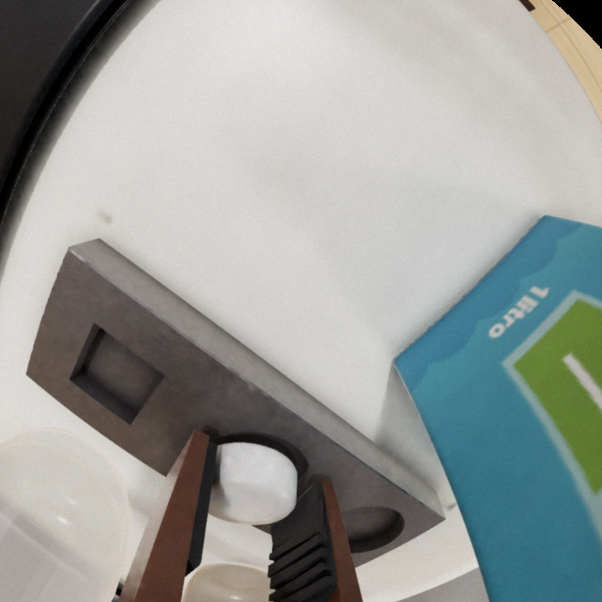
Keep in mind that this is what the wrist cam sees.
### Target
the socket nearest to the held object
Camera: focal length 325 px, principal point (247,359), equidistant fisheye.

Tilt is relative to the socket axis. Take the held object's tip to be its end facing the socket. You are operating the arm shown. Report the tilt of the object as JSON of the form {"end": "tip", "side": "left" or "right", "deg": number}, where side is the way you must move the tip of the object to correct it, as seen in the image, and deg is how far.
{"end": "tip", "side": "right", "deg": 2}

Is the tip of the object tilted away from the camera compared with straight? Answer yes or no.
no

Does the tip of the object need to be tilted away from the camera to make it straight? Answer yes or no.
yes

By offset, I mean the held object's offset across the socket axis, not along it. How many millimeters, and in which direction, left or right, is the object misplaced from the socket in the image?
2.5 mm, left

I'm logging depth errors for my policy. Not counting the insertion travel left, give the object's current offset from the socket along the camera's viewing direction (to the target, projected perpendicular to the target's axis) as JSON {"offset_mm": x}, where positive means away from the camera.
{"offset_mm": -4.3}

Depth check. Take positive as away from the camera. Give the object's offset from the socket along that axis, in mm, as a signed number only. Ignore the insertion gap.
-4.3
